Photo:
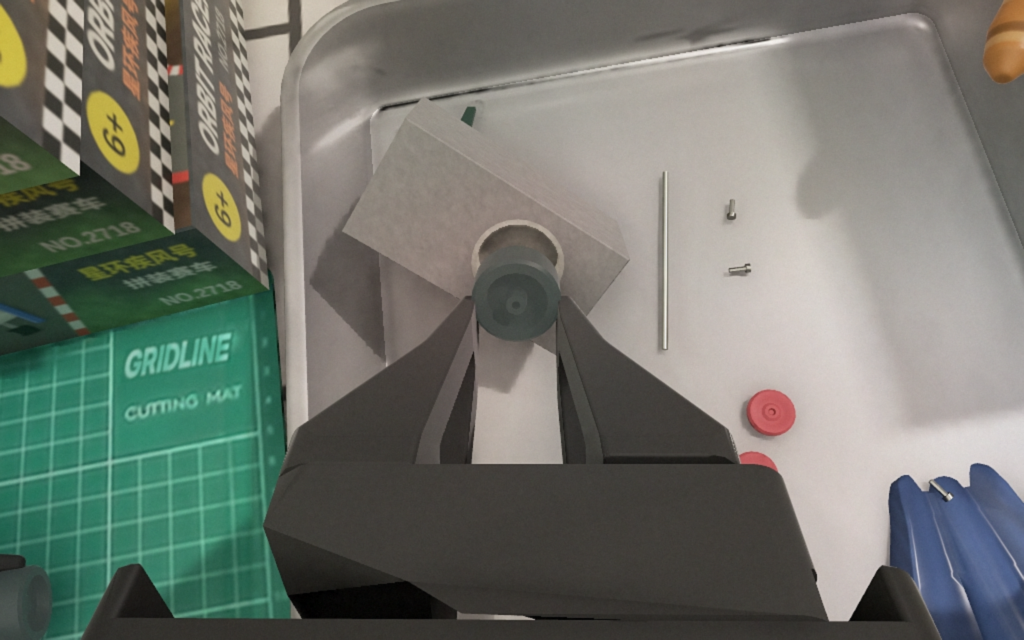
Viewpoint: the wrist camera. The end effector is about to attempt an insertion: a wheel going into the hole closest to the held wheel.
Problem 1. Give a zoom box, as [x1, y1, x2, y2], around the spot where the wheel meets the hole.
[420, 160, 600, 340]
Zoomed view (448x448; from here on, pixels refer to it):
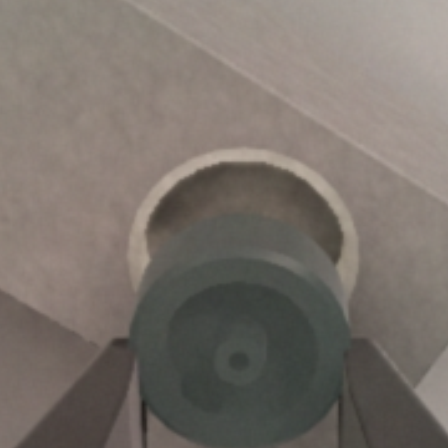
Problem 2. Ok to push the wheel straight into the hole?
Yes. It's lined up and straight, so slide it straight in.
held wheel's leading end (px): (241, 311)
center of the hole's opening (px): (243, 258)
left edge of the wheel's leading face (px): (134, 307)
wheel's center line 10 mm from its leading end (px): (239, 351)
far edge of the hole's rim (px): (239, 352)
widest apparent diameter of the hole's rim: 205 px
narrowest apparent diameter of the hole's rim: 189 px
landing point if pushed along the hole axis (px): (243, 258)
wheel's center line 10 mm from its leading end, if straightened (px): (239, 354)
